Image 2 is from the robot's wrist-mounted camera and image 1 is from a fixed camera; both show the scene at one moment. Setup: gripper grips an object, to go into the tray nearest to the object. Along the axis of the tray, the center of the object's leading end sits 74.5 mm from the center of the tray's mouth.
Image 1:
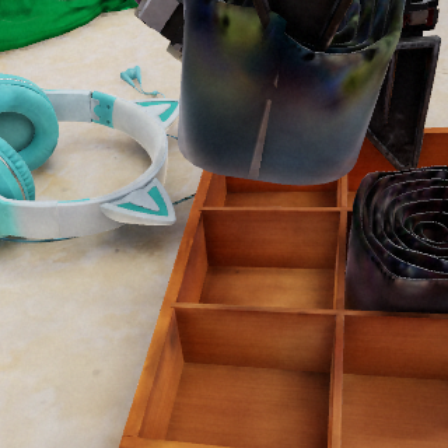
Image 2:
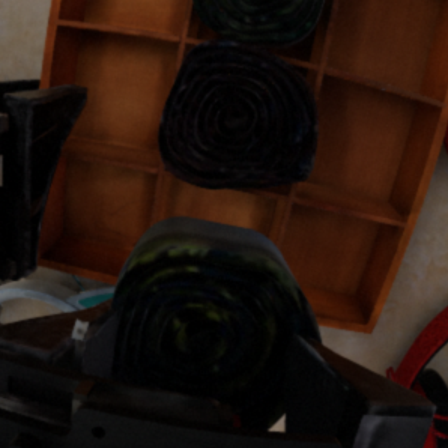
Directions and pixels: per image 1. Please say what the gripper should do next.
Swing the object's rear end 11° left and 4° to the far side, pivoting on its leading end. Move the object 5.0 mm left and 1.5 mm to the far side. Then guide it straight in.
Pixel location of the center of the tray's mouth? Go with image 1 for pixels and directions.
(261, 255)
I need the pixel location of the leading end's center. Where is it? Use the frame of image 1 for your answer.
(268, 131)
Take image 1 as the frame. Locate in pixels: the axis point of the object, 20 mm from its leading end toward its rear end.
(276, 90)
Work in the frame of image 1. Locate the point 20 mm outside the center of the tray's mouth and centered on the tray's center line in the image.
(260, 225)
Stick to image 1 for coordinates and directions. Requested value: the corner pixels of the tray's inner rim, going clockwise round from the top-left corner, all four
(200, 210), (340, 210), (337, 310), (174, 303)
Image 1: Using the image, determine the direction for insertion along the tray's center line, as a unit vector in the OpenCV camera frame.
[0.15, 0.68, 0.72]
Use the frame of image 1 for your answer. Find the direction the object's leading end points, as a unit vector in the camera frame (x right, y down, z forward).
[-0.02, 0.62, 0.79]
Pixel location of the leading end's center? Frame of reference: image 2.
(206, 298)
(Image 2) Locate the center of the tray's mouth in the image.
(213, 245)
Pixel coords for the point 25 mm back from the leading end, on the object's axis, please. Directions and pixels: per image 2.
(205, 318)
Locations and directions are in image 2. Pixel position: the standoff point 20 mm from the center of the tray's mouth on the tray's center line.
(211, 258)
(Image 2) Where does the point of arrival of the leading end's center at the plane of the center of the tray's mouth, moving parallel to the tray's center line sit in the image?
(216, 238)
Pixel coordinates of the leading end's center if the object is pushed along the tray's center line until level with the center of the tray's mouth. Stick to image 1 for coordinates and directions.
(270, 256)
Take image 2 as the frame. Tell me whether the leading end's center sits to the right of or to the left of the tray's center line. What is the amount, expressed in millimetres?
right, 1.0 mm
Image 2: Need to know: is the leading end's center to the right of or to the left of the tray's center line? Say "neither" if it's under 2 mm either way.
neither
